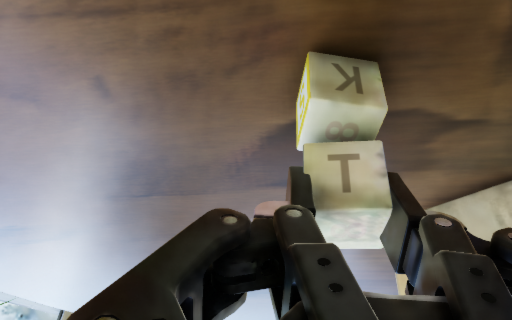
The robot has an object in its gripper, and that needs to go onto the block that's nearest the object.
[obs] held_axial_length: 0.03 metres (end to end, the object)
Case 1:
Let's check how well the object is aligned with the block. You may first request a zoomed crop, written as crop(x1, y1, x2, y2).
crop(272, 70, 512, 310)
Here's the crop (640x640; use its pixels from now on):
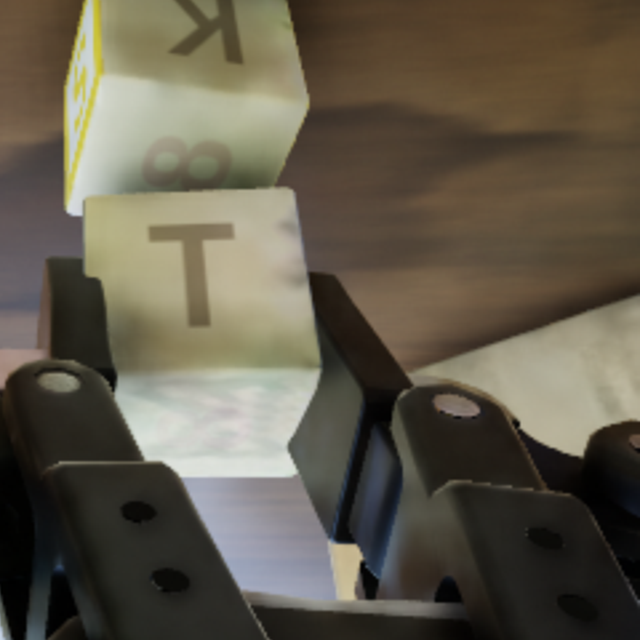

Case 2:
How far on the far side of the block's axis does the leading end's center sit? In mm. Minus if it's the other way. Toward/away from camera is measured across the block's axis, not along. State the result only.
16.2

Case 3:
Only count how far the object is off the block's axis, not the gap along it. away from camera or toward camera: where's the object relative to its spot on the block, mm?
away from camera, 16.2 mm

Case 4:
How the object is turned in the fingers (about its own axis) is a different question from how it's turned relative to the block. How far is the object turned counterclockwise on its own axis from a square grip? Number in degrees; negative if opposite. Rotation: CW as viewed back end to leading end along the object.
9

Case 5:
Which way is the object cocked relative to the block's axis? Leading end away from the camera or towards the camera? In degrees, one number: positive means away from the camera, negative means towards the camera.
-4

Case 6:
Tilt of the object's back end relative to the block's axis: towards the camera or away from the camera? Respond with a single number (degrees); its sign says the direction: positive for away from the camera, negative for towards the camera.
4

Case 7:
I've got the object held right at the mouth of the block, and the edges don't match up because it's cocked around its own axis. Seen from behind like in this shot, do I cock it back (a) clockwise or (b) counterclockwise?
a

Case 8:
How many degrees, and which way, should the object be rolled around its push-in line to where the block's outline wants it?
13° clockwise.

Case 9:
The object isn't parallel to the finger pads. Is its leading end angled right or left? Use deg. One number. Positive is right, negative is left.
0
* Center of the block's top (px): [181, 164]
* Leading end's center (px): [183, 252]
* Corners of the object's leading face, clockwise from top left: [81, 191], [295, 184], [274, 307], [87, 311]
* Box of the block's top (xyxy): [62, 72, 314, 244]
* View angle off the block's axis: 44°
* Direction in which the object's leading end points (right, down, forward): [0.05, -0.78, 0.62]
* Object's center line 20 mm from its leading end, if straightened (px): [191, 358]
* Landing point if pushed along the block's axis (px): [182, 239]
